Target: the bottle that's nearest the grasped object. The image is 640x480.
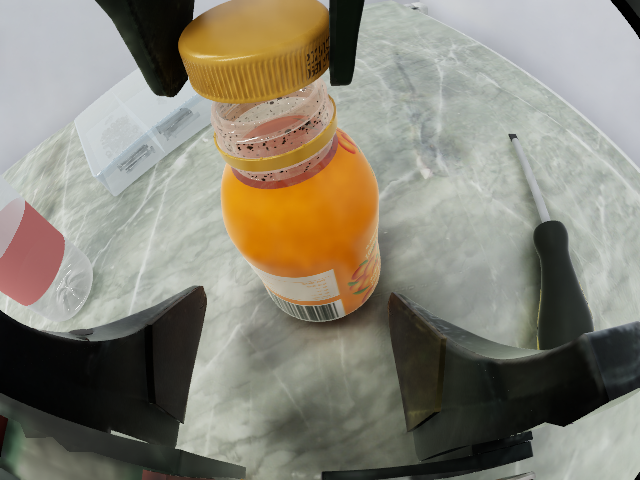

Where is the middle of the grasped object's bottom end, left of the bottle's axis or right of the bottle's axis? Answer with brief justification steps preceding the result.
Leading end at [259, 57], bottle at [264, 90]
Gap along the axis ≈ 11.2 mm
Pushed straight on, it lands at [269, 90]
Its miss has a component of 5.1 px right
Scale that way ≈ 3.38 px/mm
Offset = 5.1 / 3.38 = 1.5 mm
=> right
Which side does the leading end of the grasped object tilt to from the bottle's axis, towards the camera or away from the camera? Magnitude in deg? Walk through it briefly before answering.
Leading end at [259, 57]
10 mm back along its center line: [253, 27]
If it were straight, that would be at [250, 26]
The difference has a component of 1.6 px towards the camera
At about 1.01 px/mm, that's 1.6 / 1.01 = 1.6 mm
Its upper end leans asin(1.6 / 10) = 9° that way, so its leading end points away from the camera
=> 9 degrees away
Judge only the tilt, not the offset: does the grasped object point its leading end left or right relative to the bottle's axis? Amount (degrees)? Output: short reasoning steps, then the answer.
Leading end at [259, 57]
10 mm back along its center line: [253, 27]
If it were straight, that would be at [250, 26]
The difference has a component of 3.0 px right
At about 3.87 px/mm, that's 3.0 / 3.87 = 0.8 mm
Its upper end leans asin(0.8 / 10) = 5° that way, so its leading end points left
=> 5 degrees left
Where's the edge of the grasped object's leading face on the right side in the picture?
[329, 43]
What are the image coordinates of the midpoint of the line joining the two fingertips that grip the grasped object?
[260, 61]
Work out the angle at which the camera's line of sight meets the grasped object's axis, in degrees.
59
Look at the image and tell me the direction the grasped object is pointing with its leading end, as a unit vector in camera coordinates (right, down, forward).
[0.04, 0.42, 0.90]
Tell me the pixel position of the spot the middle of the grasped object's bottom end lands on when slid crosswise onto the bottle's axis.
[254, 58]
